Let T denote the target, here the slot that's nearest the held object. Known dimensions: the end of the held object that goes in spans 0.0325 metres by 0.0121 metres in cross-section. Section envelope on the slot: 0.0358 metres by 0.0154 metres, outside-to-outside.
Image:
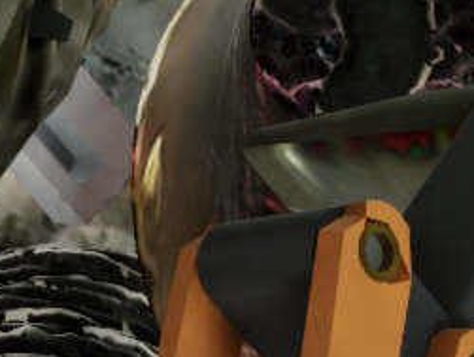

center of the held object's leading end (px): (276, 169)
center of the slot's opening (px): (66, 143)
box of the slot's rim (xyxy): [32, 104, 100, 183]
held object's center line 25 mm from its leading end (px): (325, 171)
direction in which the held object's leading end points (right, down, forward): [-0.49, 0.17, 0.85]
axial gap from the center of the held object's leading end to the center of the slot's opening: 134.7 mm
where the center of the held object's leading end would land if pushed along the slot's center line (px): (81, 169)
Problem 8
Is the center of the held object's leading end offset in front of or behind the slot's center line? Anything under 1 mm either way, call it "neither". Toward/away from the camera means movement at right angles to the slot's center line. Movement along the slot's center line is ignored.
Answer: behind
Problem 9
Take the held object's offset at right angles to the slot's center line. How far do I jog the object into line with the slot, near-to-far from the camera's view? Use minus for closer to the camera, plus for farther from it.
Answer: -6.8 mm
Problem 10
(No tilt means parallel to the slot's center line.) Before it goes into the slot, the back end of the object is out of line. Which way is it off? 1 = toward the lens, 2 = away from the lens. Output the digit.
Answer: 1
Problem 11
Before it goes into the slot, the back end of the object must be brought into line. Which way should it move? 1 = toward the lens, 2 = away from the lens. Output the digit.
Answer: 2
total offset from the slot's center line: 12.6 mm
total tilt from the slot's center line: 5.7°
